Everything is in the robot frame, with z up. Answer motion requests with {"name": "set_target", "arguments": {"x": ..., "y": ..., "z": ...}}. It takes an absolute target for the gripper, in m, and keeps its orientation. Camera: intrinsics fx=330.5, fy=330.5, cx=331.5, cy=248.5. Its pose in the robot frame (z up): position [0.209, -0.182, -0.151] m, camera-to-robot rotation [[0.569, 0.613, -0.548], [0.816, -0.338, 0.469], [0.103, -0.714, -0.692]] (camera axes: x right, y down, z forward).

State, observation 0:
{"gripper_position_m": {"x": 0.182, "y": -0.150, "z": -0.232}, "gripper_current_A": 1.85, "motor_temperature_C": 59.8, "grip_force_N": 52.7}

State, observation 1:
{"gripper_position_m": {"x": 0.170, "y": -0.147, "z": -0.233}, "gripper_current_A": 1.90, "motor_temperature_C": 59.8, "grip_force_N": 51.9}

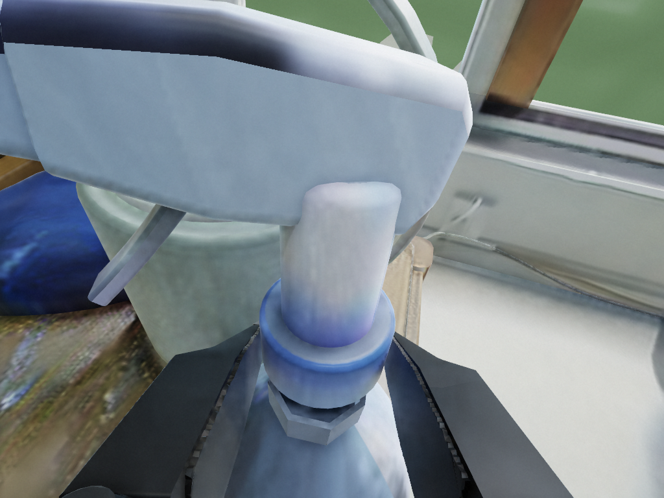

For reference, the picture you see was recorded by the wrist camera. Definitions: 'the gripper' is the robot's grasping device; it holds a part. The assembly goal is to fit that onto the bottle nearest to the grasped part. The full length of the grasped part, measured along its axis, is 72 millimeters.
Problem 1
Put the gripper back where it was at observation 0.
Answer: {"name": "set_target", "arguments": {"x": 0.182, "y": -0.150, "z": -0.232}}
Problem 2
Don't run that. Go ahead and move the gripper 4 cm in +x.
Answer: {"name": "set_target", "arguments": {"x": 0.210, "y": -0.147, "z": -0.233}}
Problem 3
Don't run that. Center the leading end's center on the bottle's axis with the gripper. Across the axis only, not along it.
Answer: {"name": "set_target", "arguments": {"x": 0.174, "y": -0.151, "z": -0.233}}
